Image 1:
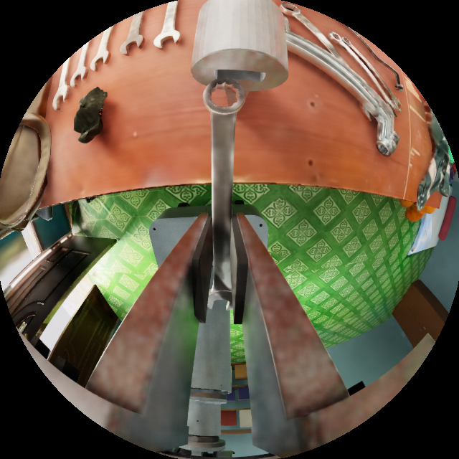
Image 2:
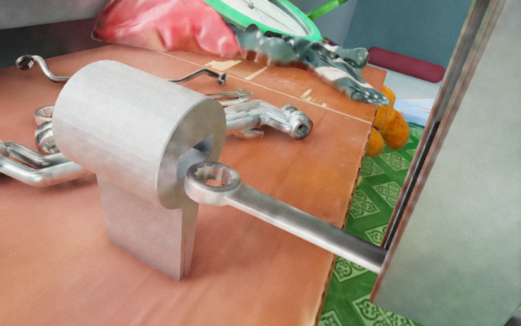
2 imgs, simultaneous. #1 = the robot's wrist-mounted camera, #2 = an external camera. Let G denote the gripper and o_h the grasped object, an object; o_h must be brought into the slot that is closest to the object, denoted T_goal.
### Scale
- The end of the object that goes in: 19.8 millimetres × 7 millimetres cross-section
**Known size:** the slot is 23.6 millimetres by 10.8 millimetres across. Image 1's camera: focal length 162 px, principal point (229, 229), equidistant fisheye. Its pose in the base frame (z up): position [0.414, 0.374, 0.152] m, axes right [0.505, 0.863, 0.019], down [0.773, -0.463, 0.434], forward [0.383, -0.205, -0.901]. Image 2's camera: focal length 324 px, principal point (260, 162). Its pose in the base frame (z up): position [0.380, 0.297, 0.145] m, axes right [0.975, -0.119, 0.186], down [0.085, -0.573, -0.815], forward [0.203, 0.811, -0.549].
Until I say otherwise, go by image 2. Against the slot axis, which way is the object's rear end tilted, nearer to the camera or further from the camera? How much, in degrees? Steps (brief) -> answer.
If it were straight, the object would be seen about 64° from end-on
It's seen about 65° from end-on
Its rear end leans 65 - 64 = 1° further from the camera, so its leading end points nearer to the camera
=> Further, 1 degree
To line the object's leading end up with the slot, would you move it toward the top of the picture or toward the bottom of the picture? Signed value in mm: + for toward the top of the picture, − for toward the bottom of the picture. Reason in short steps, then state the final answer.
Leading end at (189, 171), slot at (196, 155)
Gap along the axis ≈ 2.1 mm
Pushed straight in, it lands at (184, 169)
Its miss has a component of 17.1 px toward the bottom of the picture
Scale that way ≈ 2.69 px/mm
Offset = 17.1 / 2.69 = 6.4 mm
=> +6.4
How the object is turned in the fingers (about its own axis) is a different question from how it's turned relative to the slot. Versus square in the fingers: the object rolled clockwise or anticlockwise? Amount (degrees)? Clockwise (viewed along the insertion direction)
Clockwise, 4 degrees
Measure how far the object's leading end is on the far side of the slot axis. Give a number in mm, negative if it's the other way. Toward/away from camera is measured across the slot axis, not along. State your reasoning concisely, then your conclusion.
Image 2: leading end at (189, 171), slot at (196, 155)
Image 1: leading end at (224, 80), slot at (239, 75)
Let g be the gap along the axis, d the offset away from image 2's camera, and s the offset downward in image 2
s ≈ 6.4 mm
In image 2 it looks 0.2 mm out along the axis: 0.9 g + 0.44 d - 0.01 s = 0.2
In image 1 it looks -7.1 mm across the axis (right is positive): 0.73 d - 0.69 s = -7.1
Solving: g = 2.1 mm, d = -3.7 mm
=> -3.7
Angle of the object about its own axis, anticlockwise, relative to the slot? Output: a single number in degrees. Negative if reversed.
-5
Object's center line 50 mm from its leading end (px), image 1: (222, 175)
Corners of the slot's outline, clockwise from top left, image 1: (213, 69), (266, 72), (262, 81), (215, 79)
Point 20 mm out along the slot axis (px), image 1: (238, 110)
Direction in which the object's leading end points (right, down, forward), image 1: [0.02, -0.90, -0.44]
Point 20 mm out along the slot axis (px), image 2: (242, 176)
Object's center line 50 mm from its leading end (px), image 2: (317, 231)
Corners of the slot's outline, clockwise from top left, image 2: (177, 157), (214, 132), (211, 154), (176, 182)
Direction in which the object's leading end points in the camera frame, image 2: [-0.89, -0.38, 0.25]
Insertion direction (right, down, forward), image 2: [-0.89, -0.38, 0.26]
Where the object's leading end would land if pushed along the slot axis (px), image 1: (224, 76)
